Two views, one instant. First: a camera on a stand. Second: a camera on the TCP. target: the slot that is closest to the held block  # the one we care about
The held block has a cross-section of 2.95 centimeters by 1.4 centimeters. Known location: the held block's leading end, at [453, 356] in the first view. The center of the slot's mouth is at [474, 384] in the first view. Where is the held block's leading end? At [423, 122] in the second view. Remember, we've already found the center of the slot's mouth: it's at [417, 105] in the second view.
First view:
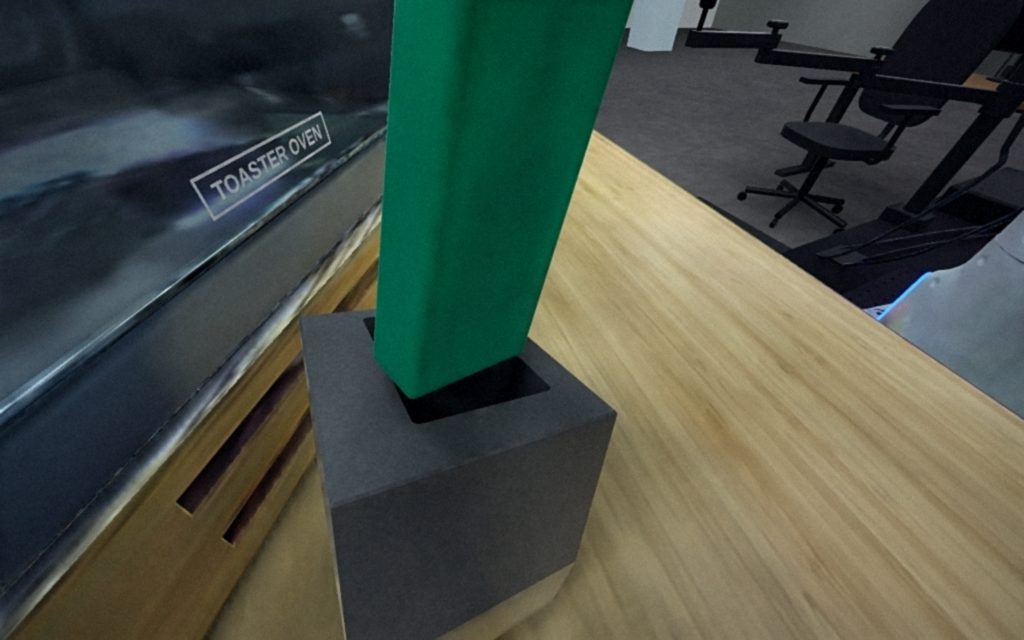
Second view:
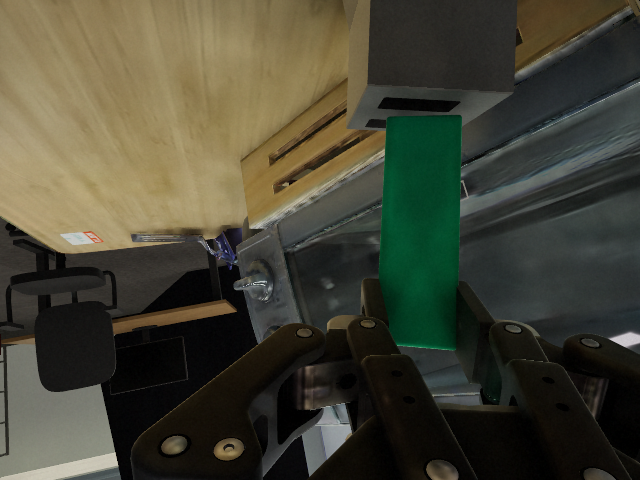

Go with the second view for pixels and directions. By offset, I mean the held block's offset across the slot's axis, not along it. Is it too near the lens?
No
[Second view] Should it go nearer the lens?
Yes
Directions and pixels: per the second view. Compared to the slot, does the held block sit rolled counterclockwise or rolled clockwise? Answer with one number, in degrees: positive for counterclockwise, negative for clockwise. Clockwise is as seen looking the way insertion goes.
16
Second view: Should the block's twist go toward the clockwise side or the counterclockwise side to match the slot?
clockwise
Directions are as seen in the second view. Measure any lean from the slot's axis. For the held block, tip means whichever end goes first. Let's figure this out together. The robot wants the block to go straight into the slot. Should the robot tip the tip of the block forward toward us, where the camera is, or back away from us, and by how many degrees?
Forward toward us, 10 degrees.
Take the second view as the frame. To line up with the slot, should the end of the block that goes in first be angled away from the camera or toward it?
toward
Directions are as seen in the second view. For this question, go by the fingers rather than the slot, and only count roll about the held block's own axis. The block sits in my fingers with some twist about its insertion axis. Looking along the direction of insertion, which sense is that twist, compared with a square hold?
Counterclockwise
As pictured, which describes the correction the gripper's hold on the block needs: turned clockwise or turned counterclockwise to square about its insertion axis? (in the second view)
It needs to be turned clockwise.
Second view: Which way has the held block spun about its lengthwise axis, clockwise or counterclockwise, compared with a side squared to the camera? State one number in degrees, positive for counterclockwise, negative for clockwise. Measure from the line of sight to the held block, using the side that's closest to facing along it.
0
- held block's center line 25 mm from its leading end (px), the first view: [475, 245]
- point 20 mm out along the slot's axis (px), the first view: [481, 297]
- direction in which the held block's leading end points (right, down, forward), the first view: [-0.23, 0.83, 0.51]
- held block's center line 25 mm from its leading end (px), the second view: [421, 180]
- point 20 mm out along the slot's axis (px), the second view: [415, 154]
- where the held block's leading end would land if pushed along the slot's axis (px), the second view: [423, 108]
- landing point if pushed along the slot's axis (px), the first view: [452, 379]
